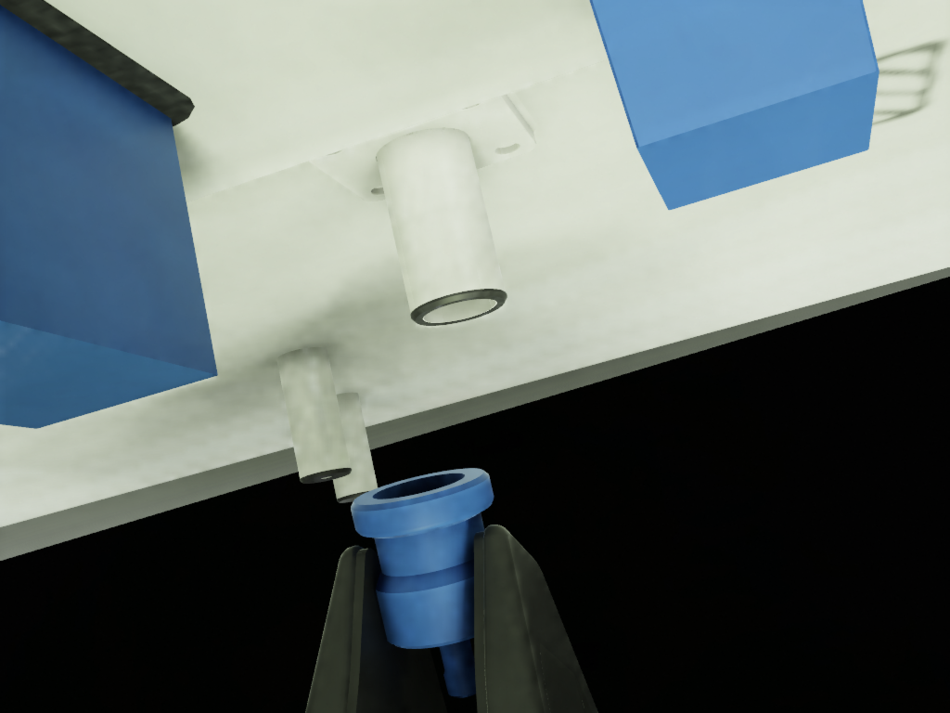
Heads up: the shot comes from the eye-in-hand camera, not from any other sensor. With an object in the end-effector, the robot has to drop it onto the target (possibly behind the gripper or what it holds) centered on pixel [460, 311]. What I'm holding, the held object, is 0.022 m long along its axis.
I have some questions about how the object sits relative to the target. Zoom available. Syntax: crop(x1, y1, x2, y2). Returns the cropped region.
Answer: crop(120, 143, 690, 713)
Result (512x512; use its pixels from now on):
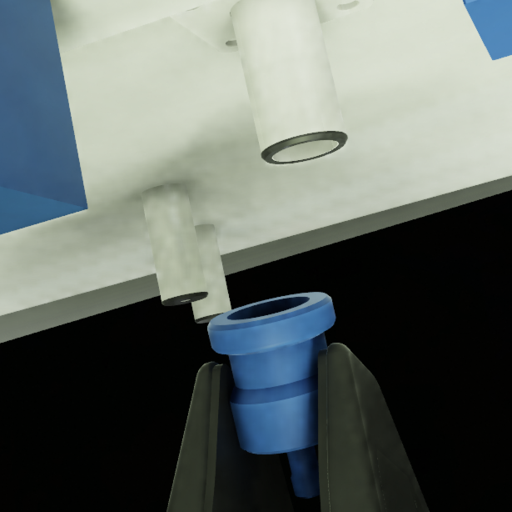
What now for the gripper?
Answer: Swing the object's tail end 15° toward the camera, pivoting on its leading end. Shift the object 7.3 mm right and 23.6 mm toward the camera. Then guide it straight on.
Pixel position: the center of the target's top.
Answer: [305, 151]
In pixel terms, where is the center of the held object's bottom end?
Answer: [268, 307]
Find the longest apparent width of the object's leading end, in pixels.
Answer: 127 px
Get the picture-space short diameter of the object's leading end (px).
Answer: 20 px
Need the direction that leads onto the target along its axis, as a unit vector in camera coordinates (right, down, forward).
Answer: [-0.22, -0.96, 0.20]
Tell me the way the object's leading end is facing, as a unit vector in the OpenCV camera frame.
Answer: [-0.22, -0.97, -0.06]
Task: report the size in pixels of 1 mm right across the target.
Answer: 10.5
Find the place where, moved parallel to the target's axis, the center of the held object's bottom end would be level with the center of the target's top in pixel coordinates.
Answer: [248, 213]
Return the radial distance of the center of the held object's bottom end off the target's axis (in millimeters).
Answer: 24.7 mm
